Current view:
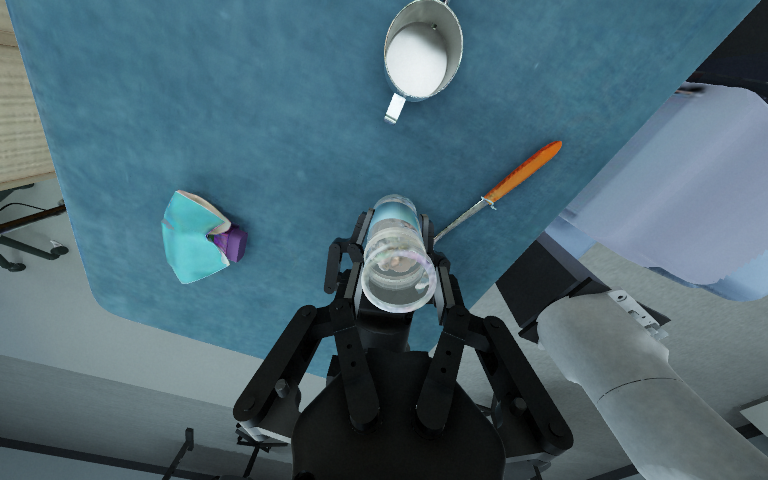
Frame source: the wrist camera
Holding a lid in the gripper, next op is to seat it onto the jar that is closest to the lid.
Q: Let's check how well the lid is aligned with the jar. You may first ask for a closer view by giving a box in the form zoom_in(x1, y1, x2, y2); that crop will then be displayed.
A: zoom_in(340, 210, 460, 330)
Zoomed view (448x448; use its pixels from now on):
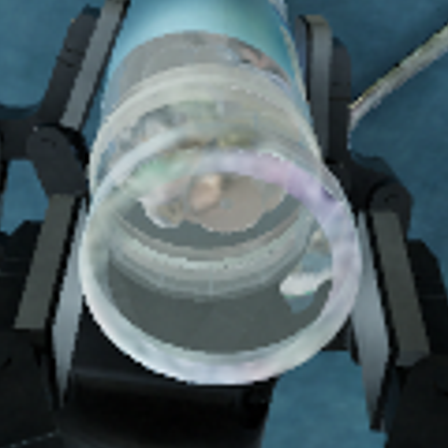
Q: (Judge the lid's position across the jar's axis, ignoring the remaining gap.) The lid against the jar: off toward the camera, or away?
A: toward the camera
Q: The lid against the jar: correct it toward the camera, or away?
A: away
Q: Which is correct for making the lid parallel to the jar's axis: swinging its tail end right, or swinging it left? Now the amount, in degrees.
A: 0 deg
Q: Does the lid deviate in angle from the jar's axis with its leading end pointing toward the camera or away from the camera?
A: away
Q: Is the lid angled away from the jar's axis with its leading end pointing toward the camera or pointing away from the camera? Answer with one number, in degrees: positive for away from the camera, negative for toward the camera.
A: 8
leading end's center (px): (219, 244)
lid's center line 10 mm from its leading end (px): (219, 271)
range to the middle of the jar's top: 19.5 cm
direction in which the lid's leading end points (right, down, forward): [0.05, -0.39, 0.92]
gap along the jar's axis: 14 mm
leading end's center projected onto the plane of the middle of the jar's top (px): (218, 203)
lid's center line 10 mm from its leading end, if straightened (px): (219, 277)
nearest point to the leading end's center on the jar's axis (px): (208, 255)
